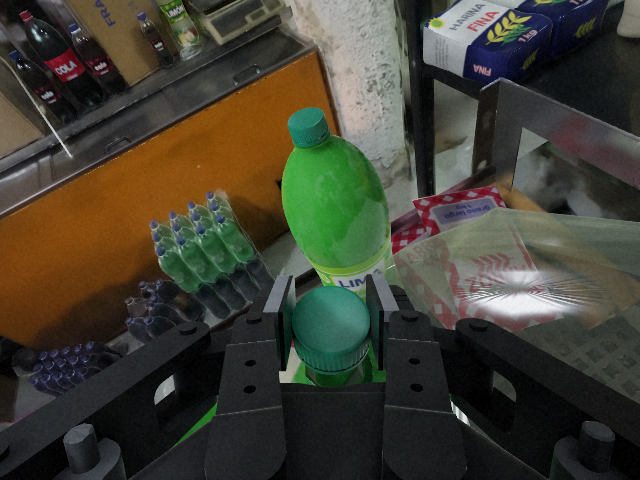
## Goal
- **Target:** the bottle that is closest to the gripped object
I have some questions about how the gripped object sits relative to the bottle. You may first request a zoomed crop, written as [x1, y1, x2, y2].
[240, 250, 410, 420]
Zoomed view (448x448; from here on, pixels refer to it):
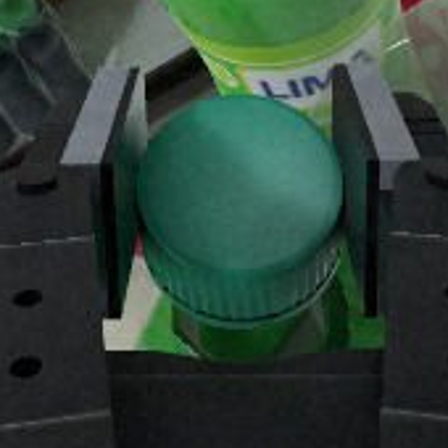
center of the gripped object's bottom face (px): [241, 229]
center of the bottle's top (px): [239, 292]
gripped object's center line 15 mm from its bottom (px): [239, 182]
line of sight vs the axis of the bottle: 25°
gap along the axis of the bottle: 19.0 mm
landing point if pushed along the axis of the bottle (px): [268, 275]
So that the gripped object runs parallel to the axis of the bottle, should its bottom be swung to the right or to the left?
right
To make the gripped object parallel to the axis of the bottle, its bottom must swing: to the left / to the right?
right
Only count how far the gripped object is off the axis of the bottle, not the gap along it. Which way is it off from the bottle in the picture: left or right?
Right
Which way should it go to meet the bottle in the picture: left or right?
Left
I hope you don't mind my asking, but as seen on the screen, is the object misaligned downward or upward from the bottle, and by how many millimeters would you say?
Upward, 2.3 mm
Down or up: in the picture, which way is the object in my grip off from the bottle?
up
